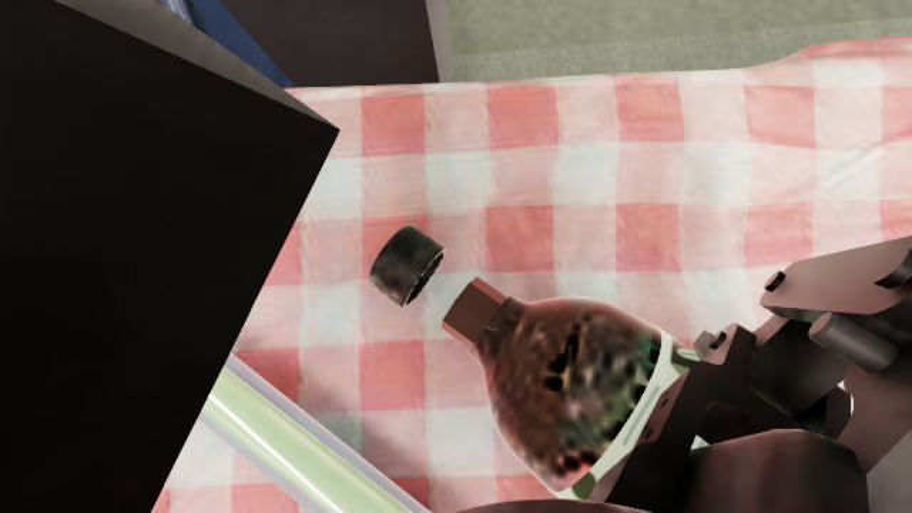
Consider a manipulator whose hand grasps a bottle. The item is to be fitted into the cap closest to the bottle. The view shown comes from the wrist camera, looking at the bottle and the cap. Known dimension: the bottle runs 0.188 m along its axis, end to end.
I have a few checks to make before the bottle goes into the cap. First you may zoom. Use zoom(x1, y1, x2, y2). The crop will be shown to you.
zoom(400, 180, 680, 460)
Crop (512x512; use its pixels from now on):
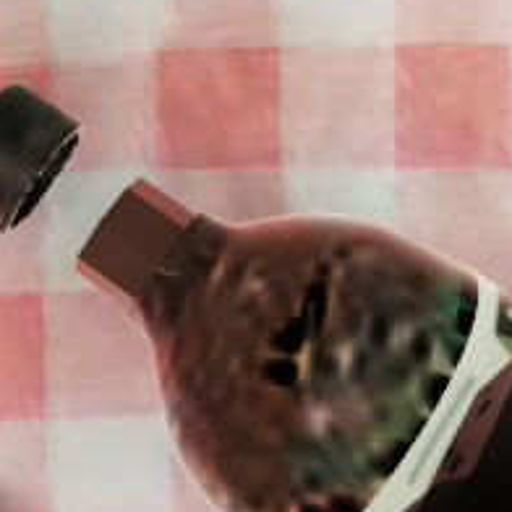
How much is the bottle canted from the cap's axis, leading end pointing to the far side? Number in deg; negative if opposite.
6.5
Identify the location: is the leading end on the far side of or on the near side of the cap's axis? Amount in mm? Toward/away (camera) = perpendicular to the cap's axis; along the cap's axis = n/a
Hard to tell from this view: probably between 9.0 mm to the near side and 9.0 mm to the far side. A closer look or another angle would help.
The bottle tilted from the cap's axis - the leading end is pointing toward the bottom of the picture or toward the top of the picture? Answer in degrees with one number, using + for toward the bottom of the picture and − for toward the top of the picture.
-0.8
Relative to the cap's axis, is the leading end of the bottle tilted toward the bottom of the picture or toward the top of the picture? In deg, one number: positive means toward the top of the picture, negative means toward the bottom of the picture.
0.8
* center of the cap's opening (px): (45, 180)
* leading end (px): (107, 223)
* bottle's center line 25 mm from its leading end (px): (209, 296)
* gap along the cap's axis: 15.8 mm
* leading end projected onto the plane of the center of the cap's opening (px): (45, 179)
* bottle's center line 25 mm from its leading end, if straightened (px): (209, 294)
